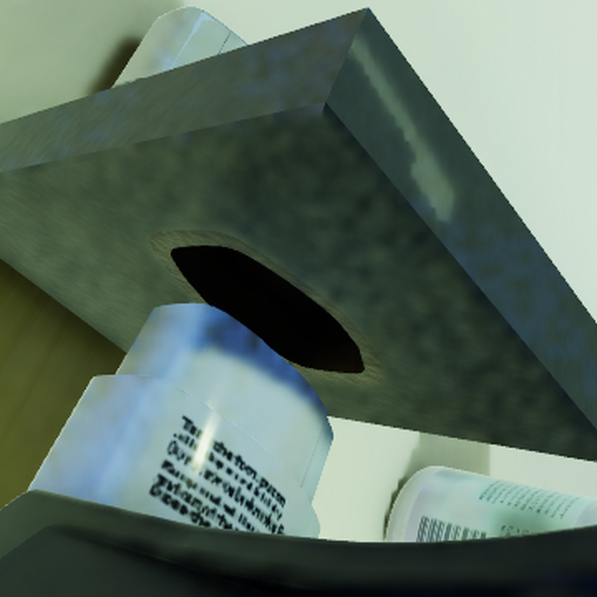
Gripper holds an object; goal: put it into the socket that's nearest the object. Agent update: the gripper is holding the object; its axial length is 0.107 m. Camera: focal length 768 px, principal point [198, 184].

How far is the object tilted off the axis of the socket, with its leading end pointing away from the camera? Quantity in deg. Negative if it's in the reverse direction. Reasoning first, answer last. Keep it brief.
Leading end at [244, 377]
20 mm back along its center line: [197, 486]
If it were straight, that would be at [196, 490]
The difference has a component of 2.9 px towards the camera
At about 0.93 px/mm, that's 2.9 / 0.93 = 3.1 mm
Its back end leans asin(3.1 / 20) = 9° that way, so its leading end points away from the camera
Answer: 9
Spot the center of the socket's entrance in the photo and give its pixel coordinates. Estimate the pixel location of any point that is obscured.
[269, 313]
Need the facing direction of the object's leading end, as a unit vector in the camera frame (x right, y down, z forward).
[0.40, -0.70, 0.59]
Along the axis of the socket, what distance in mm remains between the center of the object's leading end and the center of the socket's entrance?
12.4 mm
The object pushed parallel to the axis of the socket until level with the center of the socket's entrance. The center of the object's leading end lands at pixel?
[271, 314]
